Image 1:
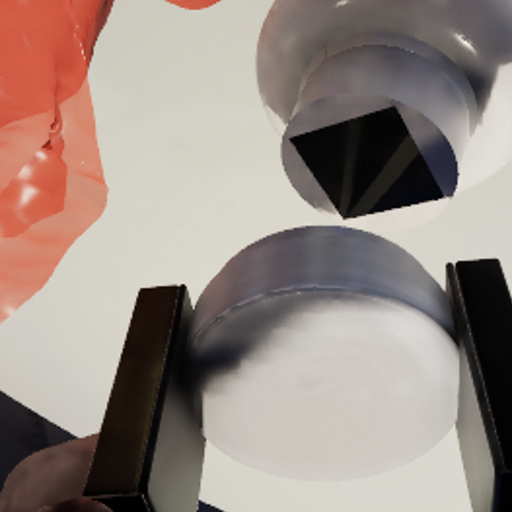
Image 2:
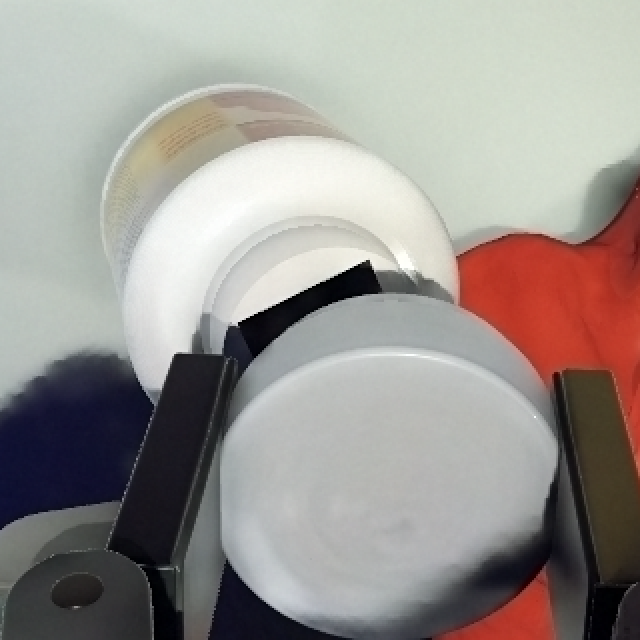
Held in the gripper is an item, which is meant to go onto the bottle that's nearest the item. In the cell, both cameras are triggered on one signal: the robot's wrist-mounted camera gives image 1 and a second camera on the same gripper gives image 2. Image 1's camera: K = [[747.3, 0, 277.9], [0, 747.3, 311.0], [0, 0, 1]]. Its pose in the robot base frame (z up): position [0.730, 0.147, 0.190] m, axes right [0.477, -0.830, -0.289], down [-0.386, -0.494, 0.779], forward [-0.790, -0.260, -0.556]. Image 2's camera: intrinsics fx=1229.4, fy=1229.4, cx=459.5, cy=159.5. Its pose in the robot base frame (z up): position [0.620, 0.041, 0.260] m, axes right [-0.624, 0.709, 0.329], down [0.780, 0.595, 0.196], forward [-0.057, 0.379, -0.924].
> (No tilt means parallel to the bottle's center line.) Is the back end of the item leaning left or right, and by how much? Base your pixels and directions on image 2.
Left, 16°
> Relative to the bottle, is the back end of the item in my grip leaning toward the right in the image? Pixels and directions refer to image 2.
No
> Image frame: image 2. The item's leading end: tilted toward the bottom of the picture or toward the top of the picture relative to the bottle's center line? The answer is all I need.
up
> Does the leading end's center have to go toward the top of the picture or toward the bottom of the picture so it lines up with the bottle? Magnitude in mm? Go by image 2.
down, 2.4 mm
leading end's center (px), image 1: x=322, y=322
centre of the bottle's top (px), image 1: x=366, y=168
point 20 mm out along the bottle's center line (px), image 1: x=339, y=251
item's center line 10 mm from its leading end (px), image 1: x=322, y=368
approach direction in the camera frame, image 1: [0.29, -0.78, 0.56]
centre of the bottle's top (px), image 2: x=330, y=351
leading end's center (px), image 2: x=391, y=424
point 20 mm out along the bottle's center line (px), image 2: x=366, y=403
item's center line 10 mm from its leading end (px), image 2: x=390, y=474
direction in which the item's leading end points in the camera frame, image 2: [-0.04, -0.38, 0.92]
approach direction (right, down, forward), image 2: [-0.33, -0.20, 0.92]
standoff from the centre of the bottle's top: 32.6 mm
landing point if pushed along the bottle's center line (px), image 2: x=329, y=336
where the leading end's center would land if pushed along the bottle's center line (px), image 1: x=369, y=178
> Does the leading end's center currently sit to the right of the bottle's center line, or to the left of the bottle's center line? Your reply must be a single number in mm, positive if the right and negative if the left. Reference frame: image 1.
0.9
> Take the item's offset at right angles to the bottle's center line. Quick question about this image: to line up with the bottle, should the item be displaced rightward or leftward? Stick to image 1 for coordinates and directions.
It should be displaced leftward.
